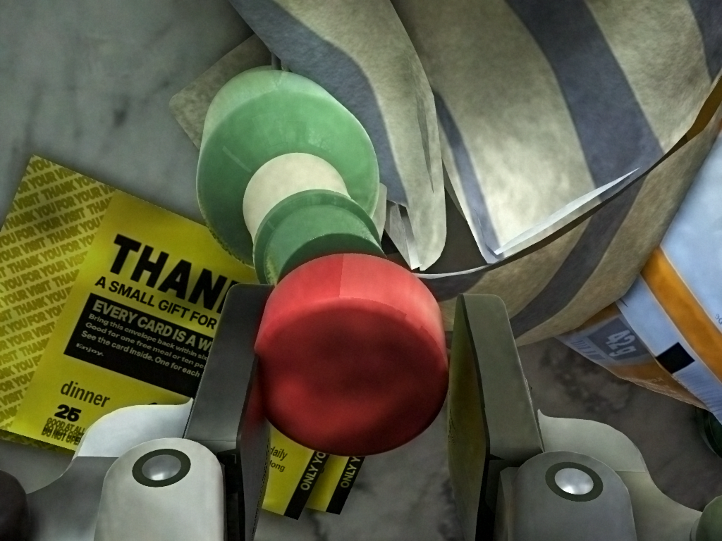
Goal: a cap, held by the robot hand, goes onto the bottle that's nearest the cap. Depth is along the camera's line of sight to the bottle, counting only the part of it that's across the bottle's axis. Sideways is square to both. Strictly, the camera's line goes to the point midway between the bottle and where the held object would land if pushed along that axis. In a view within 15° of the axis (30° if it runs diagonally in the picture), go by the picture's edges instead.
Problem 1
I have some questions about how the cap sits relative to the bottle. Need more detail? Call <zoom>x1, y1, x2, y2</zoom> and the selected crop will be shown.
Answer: <zoom>170, 110, 500, 440</zoom>
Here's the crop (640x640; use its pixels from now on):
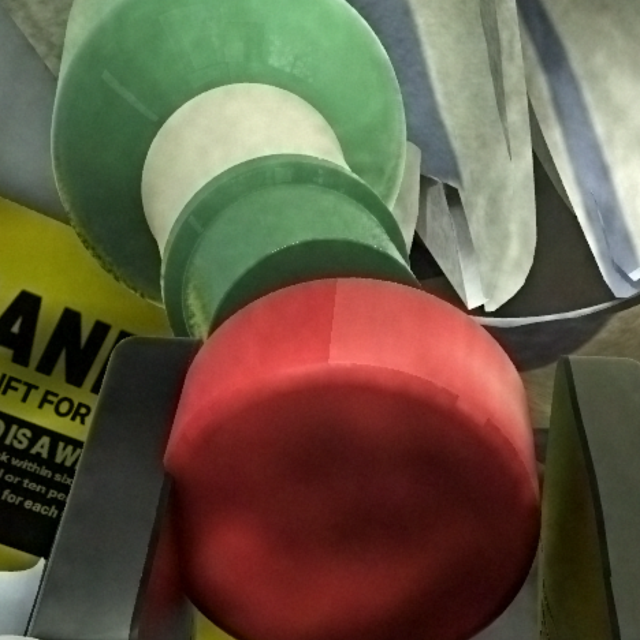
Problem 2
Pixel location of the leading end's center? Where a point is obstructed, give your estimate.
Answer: (354, 430)
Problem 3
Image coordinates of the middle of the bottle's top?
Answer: (322, 350)
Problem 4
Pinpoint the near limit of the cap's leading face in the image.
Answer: (276, 286)
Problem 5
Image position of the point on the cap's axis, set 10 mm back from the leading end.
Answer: (349, 507)
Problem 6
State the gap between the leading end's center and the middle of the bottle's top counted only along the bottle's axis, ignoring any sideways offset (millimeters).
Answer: 24 mm
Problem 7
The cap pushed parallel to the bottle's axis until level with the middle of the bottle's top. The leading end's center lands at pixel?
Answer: (297, 321)
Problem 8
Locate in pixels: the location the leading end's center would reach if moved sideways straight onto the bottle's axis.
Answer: (384, 463)
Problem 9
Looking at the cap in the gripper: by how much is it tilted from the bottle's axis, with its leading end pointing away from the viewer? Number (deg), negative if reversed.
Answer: -1
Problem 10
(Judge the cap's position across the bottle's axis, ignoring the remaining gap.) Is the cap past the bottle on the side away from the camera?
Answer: No
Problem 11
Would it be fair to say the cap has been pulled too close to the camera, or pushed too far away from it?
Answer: pulled
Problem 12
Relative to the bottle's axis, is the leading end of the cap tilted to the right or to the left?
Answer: Right
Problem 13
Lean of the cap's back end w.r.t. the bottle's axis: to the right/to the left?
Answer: Left
